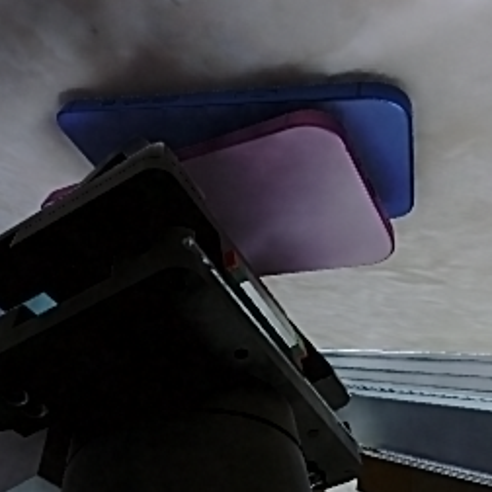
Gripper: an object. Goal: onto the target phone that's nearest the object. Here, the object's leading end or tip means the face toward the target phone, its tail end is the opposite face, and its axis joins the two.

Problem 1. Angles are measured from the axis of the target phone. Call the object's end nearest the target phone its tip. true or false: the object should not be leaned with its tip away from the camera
true
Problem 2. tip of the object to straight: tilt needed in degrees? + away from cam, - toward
-12.8°
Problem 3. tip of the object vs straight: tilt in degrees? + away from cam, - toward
+12.8°
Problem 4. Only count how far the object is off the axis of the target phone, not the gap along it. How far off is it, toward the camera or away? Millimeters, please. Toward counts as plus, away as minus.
-16.7 mm
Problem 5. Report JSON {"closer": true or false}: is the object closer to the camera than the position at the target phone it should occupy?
{"closer": false}
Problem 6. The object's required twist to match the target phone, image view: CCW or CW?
CW
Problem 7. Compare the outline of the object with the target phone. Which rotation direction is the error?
Counterclockwise
